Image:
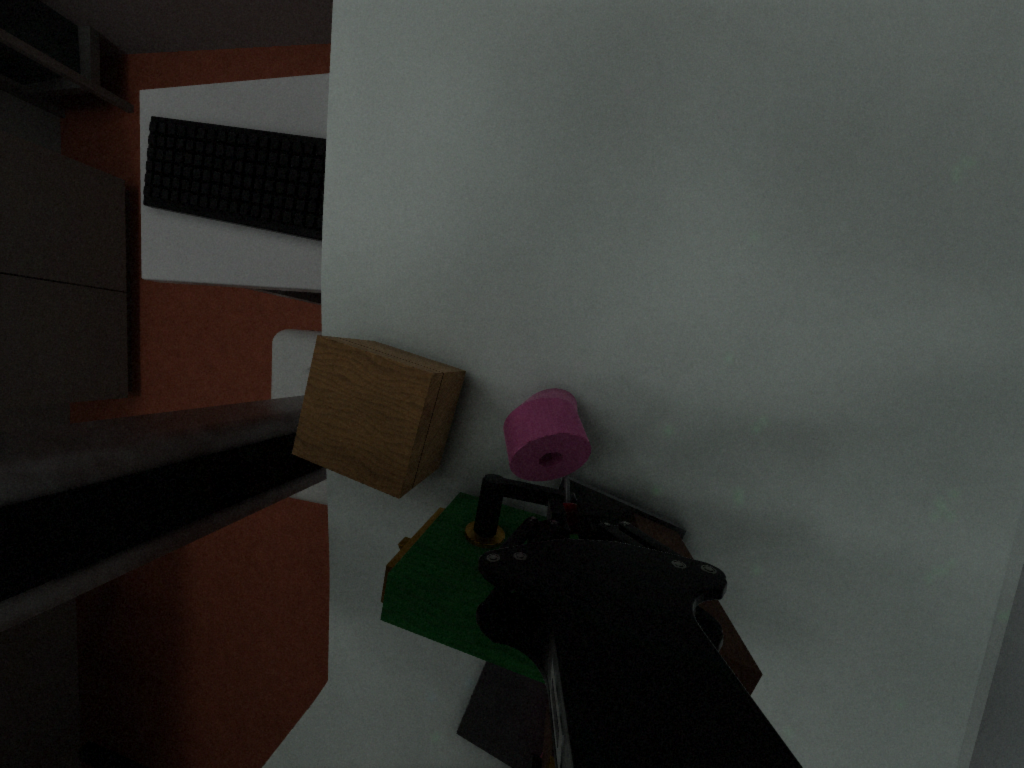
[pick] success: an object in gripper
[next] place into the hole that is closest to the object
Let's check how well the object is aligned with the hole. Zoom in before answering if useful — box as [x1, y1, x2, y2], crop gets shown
[490, 400, 620, 530]
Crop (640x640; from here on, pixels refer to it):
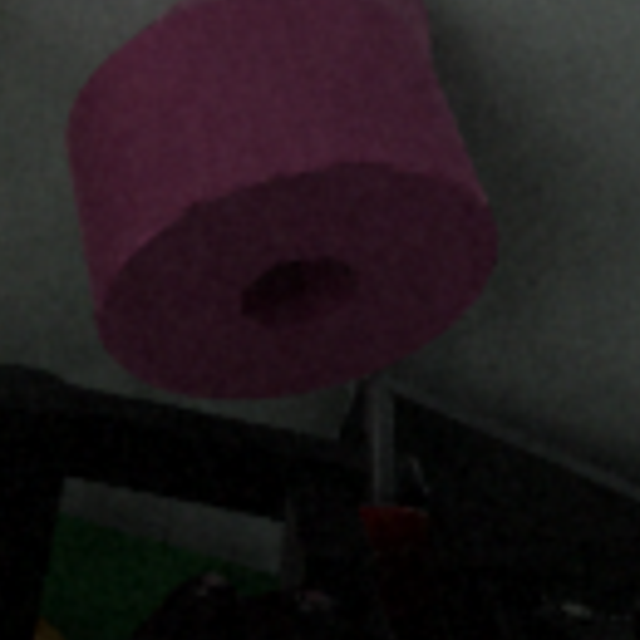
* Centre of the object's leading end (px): [376, 371]
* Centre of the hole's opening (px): [299, 293]
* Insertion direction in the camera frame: [-0.16, -0.68, 0.72]
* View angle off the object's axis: 76°
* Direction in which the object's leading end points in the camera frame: [0.05, -0.86, 0.50]
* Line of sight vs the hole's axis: 59°
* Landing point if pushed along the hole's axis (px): [348, 281]

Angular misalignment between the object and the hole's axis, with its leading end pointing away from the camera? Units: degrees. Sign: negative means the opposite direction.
-13

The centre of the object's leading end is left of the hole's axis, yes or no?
No

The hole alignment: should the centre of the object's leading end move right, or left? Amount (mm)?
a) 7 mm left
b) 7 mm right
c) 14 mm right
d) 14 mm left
a

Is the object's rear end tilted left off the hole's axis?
Yes

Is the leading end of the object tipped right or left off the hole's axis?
Right
